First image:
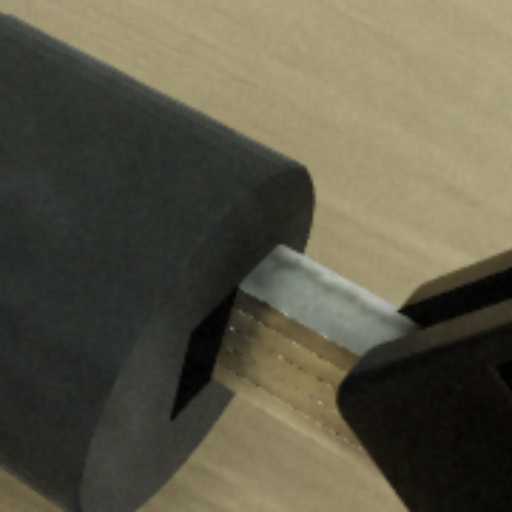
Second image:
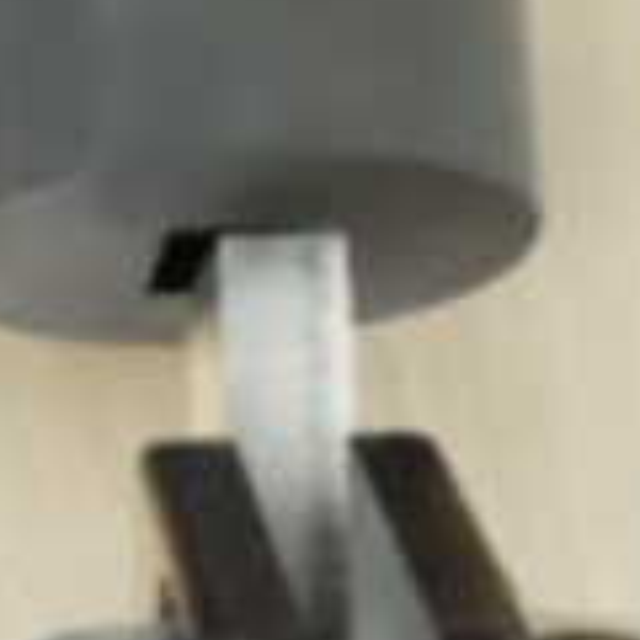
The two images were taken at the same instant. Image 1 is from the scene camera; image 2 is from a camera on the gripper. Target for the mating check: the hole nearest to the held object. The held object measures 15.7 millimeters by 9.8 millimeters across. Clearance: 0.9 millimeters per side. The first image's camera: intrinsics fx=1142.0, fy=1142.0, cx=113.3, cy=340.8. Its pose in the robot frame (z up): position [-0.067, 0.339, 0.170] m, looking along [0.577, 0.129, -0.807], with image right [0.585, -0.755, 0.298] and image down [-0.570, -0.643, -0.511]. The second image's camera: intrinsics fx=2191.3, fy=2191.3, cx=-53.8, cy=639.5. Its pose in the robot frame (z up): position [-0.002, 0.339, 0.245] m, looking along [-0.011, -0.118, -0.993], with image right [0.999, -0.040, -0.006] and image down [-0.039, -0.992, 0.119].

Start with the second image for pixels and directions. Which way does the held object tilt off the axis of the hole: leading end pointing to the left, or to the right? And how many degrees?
0.2° right

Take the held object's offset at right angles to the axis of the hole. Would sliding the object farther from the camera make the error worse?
No

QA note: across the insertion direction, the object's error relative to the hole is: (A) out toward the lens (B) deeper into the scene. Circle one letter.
A
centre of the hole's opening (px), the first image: (205, 353)
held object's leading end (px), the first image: (243, 310)
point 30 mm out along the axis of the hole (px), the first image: (419, 482)
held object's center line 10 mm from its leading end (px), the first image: (315, 352)
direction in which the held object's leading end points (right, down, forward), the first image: [-0.80, -0.49, 0.34]
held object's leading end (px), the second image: (262, 261)
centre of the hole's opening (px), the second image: (225, 262)
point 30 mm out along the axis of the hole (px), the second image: (242, 615)
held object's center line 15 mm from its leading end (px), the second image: (271, 444)
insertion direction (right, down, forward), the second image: [-0.03, -0.99, 0.14]
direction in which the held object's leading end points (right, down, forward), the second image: [-0.02, -0.99, 0.15]
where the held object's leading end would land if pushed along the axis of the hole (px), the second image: (260, 229)
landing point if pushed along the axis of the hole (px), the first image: (224, 299)

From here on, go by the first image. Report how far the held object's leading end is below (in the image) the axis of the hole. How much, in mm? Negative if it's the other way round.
-6.9

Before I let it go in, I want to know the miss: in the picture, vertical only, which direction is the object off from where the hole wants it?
Up
